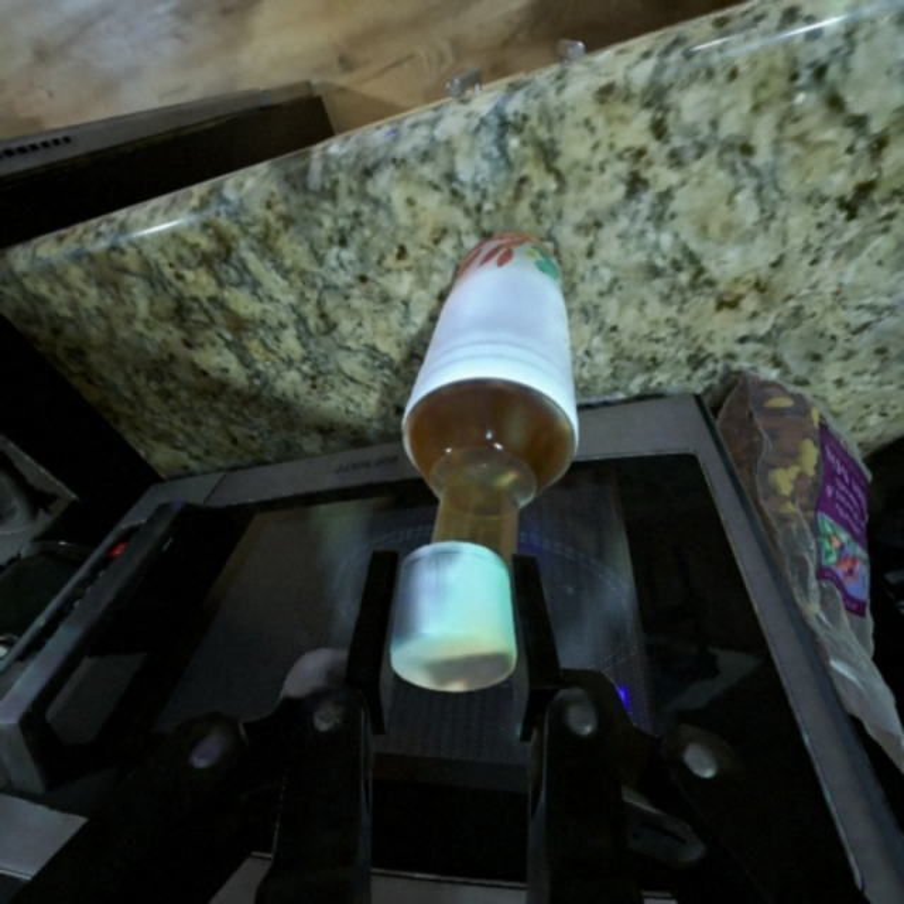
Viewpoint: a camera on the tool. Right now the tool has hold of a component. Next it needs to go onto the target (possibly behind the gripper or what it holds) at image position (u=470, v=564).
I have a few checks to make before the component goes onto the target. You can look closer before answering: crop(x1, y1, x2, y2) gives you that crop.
crop(350, 520, 550, 720)
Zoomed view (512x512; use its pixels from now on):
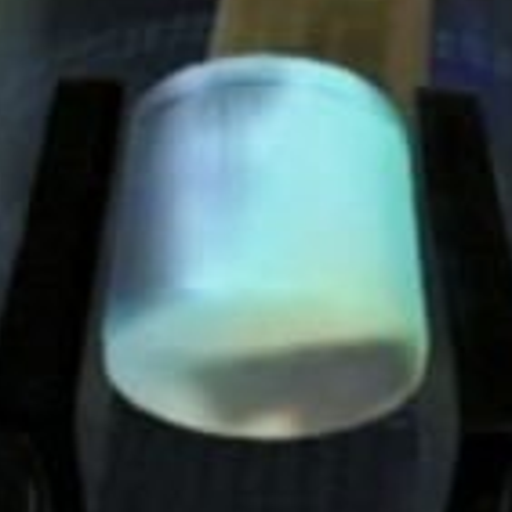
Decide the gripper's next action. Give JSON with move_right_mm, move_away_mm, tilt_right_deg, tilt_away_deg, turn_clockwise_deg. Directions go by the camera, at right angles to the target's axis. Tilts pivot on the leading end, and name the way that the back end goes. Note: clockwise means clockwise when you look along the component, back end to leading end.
{"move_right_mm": 4.2, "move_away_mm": 0.4, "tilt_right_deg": -7, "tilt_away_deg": 4, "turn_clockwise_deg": 0}
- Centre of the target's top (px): x=309, y=113
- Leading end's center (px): x=266, y=145
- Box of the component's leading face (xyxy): [125, 53, 407, 222]
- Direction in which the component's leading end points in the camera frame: [0.02, -0.64, 0.77]
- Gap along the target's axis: 0.49 cm
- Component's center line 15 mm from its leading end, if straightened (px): x=245, y=280
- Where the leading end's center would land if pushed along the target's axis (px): x=272, y=105
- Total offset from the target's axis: 0.42 cm
